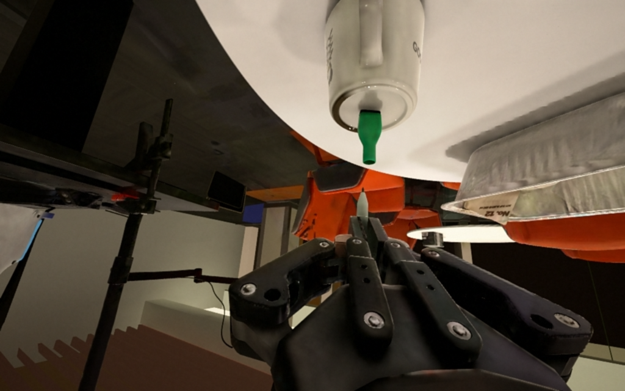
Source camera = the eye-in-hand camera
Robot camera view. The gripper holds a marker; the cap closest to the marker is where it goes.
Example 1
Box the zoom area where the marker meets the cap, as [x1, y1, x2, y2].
[310, 130, 410, 230]
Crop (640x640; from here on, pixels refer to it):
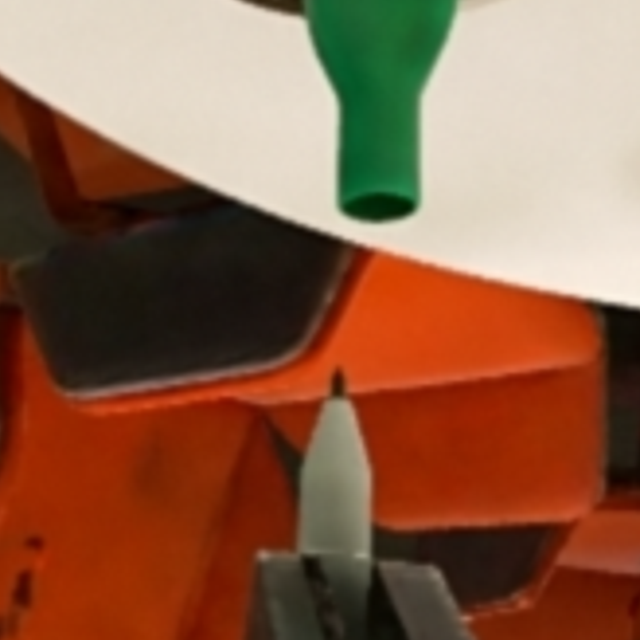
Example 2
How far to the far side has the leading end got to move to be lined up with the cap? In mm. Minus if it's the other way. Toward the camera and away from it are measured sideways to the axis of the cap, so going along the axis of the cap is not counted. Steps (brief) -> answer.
Leading end at (338,363), cap at (378,207)
Gap along the axis ≈ 22.0 mm
Pushed straight in, it lands at (341,200)
Its miss has a component of 8.1 px to the near side
Scale that way ≈ 3.21 px/mm
Offset = 8.1 / 3.21 = 2.5 mm
Answer: 2.5
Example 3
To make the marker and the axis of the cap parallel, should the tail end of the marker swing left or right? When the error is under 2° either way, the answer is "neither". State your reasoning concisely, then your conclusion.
Leading end at (338,363)
20 mm back along its center line: (334,520)
If it were straight, that would be at (336,520)
The difference has a component of 1.7 px left
At about 8.44 px/mm, that's 1.7 / 8.44 = 0.2 mm
Its tail end leans asin(0.2 / 20) = 1° that way, so its leading end points right
Answer: neither
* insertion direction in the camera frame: [0.08, -0.96, 0.26]
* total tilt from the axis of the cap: 1°
